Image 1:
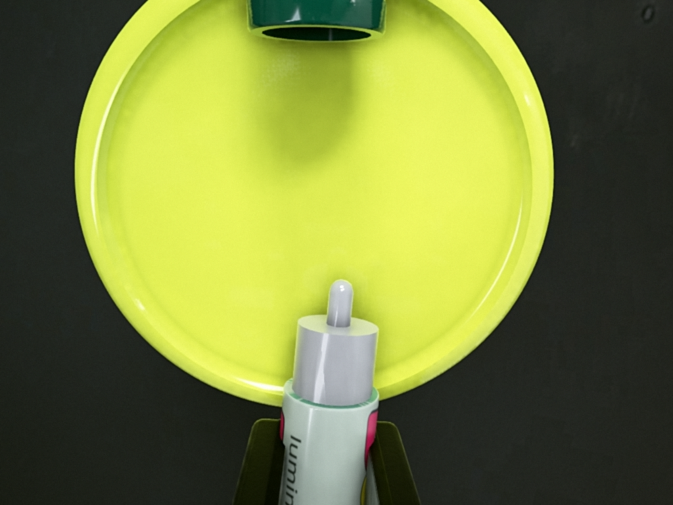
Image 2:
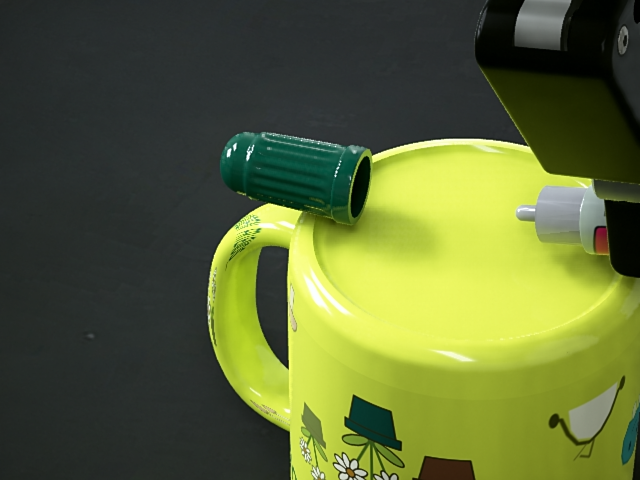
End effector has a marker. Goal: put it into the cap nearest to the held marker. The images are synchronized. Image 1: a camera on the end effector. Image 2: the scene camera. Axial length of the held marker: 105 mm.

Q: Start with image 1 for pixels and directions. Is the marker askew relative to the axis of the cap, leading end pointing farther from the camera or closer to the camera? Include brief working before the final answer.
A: If it were straight, the marker would be seen about 112° from end-on
It's seen about 98° from end-on
Its tail end leans 112 - 98 = 14° closer to the camera, so its leading end points farther from the camera
=> farther
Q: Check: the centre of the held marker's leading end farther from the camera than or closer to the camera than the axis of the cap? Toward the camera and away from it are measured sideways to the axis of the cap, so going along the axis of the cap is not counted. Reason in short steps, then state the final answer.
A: Image 1: leading end at (342, 279), cap at (316, 34)
Image 2: leading end at (515, 212), cap at (360, 186)
Let g be the gap along the axis, d the offset away from image 1's camera, and s the offset to the right in image 1
s ≈ 4.3 mm
In image 1 it looks 36.6 mm out along the axis: 0.99 g + 0.12 d = 36.6
In image 2 it looks -1.4 mm across the axis (down is positive): 0.77 d - 0.63 s = -1.4
Solving: g = 36.8 mm, d = 1.7 mm
=> farther
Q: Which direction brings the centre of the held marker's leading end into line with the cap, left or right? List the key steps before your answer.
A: Leading end at (342, 279), cap at (316, 34)
Gap along the axis ≈ 36.6 mm
Pushed straight in, it lands at (347, 36)
Its miss has a component of 31.1 px right
Scale that way ≈ 7.22 px/mm
Offset = 31.1 / 7.22 = 4.3 mm
=> left
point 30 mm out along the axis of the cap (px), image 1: (316, 244)
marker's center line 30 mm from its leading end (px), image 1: (327, 453)
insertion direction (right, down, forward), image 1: [0.02, -0.95, -0.32]
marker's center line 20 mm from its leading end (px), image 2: (596, 217)
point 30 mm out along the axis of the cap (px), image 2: (483, 212)
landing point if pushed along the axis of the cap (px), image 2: (366, 181)
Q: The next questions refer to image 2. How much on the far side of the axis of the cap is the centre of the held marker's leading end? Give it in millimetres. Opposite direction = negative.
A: 4.4
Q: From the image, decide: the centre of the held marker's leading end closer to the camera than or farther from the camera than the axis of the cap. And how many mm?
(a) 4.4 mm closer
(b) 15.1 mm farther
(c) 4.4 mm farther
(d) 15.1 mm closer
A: c
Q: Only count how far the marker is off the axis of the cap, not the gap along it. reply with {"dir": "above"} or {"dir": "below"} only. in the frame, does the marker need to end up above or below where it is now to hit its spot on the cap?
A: {"dir": "below"}
